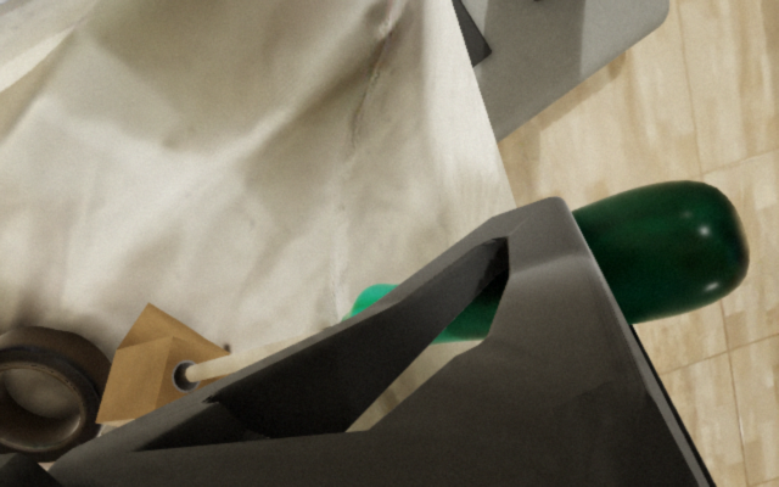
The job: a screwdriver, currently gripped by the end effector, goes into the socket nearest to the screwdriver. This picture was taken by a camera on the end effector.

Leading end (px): [179, 377]
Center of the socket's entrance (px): [186, 376]
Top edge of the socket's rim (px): [185, 362]
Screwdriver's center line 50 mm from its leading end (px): [290, 348]
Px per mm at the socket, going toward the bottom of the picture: 3.3
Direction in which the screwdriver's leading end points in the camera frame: [-0.76, 0.28, 0.59]
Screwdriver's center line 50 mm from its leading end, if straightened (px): [290, 358]
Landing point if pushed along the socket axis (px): [176, 377]
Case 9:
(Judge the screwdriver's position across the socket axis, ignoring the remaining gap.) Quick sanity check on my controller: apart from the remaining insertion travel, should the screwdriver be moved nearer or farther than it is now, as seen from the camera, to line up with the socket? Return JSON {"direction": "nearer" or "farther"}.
{"direction": "farther"}
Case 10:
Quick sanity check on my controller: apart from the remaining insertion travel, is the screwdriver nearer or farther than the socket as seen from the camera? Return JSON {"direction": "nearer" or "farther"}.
{"direction": "nearer"}
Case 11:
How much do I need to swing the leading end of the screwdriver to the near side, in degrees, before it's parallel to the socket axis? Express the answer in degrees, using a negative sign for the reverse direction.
0
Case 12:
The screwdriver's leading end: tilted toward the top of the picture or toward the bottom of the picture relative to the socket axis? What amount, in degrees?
Down, 3°
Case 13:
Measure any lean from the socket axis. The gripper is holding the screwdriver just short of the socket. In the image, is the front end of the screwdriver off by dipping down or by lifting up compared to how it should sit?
down
